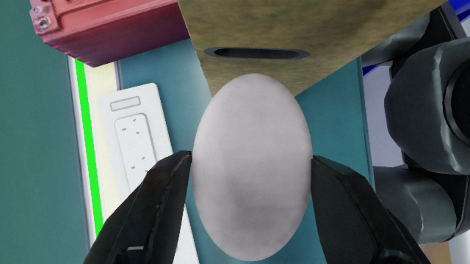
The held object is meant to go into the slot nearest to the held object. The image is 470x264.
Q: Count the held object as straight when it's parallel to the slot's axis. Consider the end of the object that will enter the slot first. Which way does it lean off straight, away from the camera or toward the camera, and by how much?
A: Away from the camera, 7°
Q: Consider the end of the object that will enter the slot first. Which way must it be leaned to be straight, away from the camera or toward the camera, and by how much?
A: Toward the camera, 7°
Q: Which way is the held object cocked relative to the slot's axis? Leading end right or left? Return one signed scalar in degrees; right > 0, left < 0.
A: 1
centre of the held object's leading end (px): (256, 73)
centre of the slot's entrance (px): (256, 53)
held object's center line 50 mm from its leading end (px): (251, 191)
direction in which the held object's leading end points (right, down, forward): [0.05, -0.99, 0.14]
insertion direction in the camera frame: [0.03, -1.00, 0.03]
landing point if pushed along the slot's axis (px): (256, 53)
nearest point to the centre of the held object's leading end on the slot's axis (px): (256, 73)
